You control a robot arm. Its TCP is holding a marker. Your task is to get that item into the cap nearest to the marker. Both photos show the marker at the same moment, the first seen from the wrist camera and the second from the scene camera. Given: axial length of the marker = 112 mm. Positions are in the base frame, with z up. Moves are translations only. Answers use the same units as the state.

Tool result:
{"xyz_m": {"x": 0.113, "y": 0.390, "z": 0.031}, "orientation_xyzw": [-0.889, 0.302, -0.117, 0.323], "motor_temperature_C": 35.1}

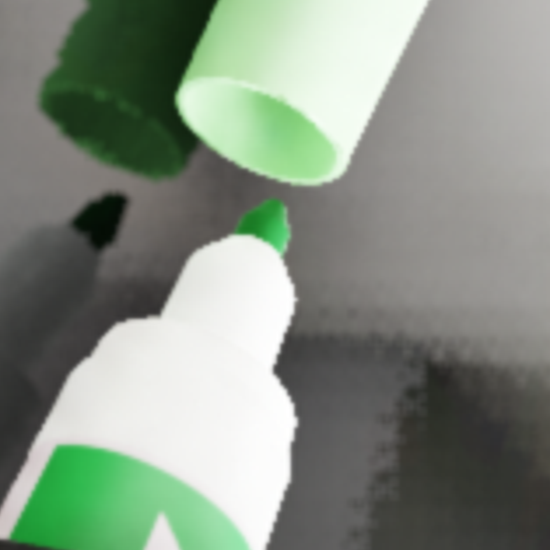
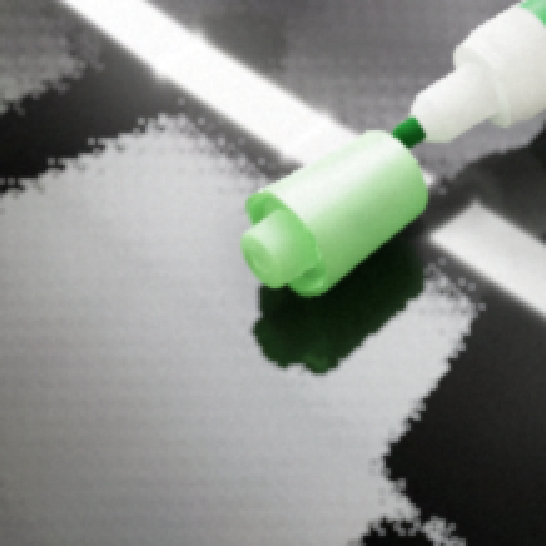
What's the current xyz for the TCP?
{"x": 0.113, "y": 0.390, "z": 0.031}
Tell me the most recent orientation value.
[-0.889, 0.302, -0.117, 0.323]
